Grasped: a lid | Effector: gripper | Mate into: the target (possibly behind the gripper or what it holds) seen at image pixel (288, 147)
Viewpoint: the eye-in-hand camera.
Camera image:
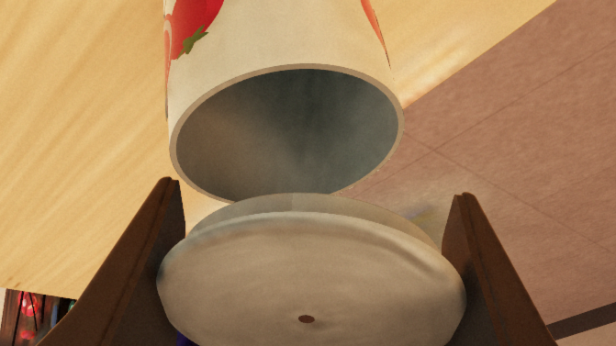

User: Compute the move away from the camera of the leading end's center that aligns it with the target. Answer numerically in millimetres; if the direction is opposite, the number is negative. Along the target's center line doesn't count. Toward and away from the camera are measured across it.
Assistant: 3.7
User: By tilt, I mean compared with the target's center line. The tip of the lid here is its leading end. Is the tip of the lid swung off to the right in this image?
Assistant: Yes.
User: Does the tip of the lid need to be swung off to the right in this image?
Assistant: No.
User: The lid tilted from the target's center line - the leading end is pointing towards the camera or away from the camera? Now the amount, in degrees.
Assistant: away, 10°
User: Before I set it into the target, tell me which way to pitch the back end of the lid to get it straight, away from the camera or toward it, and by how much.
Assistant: Away from the camera by 10°
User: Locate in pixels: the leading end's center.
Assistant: (309, 275)
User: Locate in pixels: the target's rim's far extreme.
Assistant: (297, 202)
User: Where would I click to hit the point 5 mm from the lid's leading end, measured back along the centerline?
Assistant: (308, 303)
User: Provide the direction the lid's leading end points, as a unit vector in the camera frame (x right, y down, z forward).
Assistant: [0.09, -0.77, 0.63]
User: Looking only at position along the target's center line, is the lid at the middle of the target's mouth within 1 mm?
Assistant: no
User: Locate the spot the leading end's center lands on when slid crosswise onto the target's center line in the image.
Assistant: (310, 284)
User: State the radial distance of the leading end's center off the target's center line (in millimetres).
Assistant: 3.7 mm
